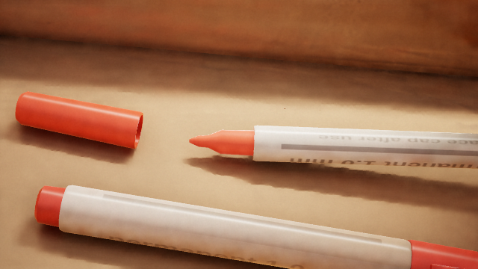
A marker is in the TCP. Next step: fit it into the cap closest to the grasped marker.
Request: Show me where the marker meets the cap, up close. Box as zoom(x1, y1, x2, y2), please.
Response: zoom(90, 10, 290, 210)
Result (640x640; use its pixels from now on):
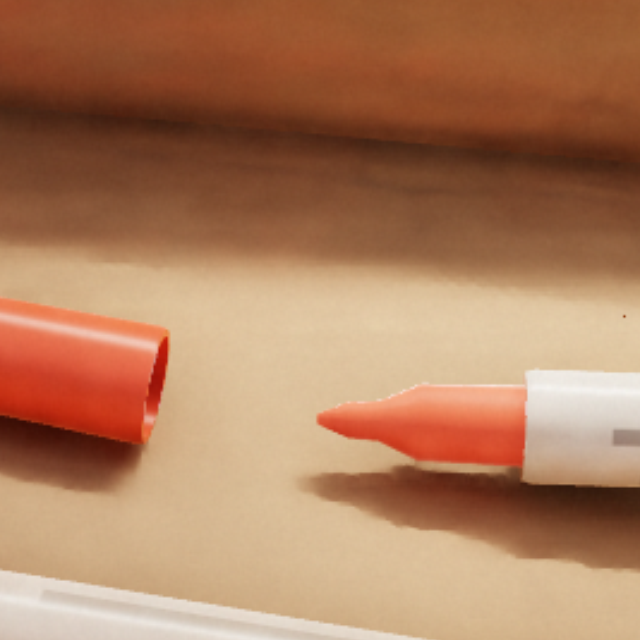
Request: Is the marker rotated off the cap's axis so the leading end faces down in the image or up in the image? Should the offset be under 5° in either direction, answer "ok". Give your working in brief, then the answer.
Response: Leading end at [316, 418]
30 mm back along its center line: [623, 430]
If it were straight, that would be at [619, 478]
The difference has a component of 48.8 px up in the image
At about 10.21 px/mm, that's 48.8 / 10.21 = 4.8 mm
Its back end leans asin(4.8 / 30) = 9° that way, so its leading end points down in the image
Final answer: down
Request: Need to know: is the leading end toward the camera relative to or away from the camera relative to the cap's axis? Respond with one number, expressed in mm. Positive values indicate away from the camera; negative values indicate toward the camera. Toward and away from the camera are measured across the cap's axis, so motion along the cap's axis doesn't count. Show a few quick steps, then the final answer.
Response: Leading end at [316, 418], cap at [156, 386]
Gap along the axis ≈ 16.0 mm
Pushed straight in, it lands at [156, 386]
Its miss has a component of 0.5 px away from the camera
Scale that way ≈ 1.38 px/mm
Offset = 0.5 / 1.38 = 0.4 mm
Final answer: 0.4
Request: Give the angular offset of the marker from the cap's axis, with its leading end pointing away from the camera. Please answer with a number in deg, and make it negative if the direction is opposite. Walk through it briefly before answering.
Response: If it were straight, the marker would be seen about 86° from end-on
It's seen about 90° from end-on
Its back end leans 90 - 86 = 4° away from the camera, so its leading end points toward the camera
Final answer: -4
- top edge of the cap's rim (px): [166, 335]
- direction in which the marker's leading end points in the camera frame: [-1.00, -0.04, -0.05]
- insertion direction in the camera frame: [-0.98, -0.20, 0.01]
